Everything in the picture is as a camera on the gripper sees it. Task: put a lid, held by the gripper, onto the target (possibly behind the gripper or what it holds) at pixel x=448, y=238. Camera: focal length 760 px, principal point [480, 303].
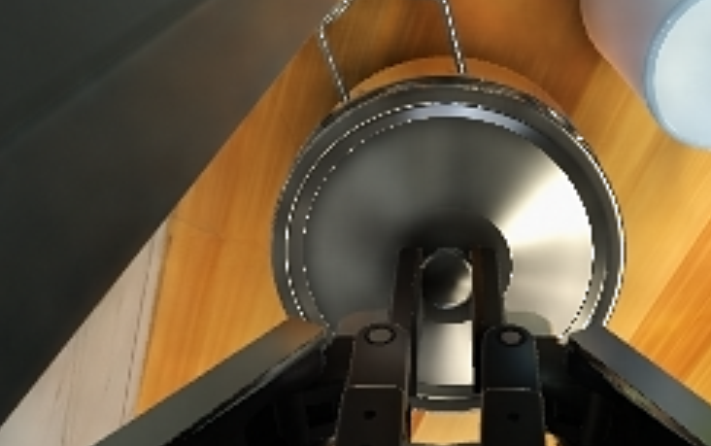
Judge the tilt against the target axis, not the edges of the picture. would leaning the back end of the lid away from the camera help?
yes
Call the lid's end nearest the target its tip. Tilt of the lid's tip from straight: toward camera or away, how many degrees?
Away, 10.1°
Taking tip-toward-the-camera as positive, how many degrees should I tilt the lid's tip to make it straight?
10.1 degrees
